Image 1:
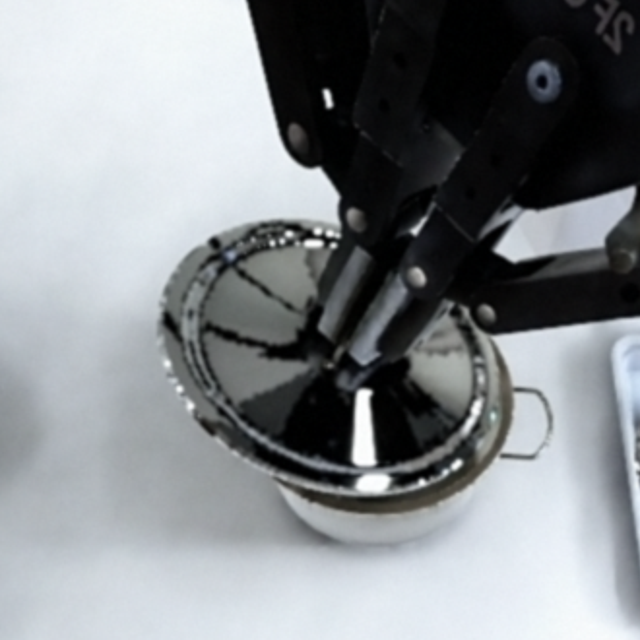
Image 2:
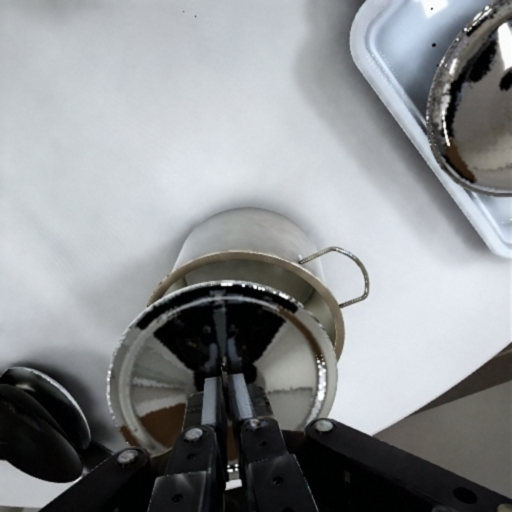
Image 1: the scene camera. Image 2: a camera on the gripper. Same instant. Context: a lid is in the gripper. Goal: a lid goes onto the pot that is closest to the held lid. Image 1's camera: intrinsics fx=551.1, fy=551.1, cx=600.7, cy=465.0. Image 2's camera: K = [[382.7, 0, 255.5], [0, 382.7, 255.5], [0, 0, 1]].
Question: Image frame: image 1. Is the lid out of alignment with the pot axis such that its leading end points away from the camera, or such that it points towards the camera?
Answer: Towards
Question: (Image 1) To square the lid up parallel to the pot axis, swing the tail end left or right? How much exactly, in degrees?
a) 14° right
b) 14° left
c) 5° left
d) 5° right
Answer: b
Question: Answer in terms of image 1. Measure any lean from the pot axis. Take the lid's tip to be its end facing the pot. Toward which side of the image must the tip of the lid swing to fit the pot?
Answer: Right
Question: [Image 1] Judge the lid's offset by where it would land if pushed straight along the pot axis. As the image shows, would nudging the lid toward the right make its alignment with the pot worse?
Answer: No
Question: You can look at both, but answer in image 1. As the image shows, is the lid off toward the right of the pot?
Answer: No
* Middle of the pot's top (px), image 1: (383, 387)
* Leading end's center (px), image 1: (354, 351)
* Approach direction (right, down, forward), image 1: [-0.34, 0.36, 0.87]
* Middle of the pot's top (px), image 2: (243, 340)
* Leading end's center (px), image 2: (226, 386)
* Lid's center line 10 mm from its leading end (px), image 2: (227, 401)
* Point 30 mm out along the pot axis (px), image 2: (239, 387)
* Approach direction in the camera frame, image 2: [0.03, -0.47, 0.88]
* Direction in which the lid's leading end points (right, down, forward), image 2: [-0.12, -0.28, 0.95]
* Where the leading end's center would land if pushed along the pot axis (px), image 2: (230, 349)
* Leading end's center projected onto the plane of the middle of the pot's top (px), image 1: (357, 386)
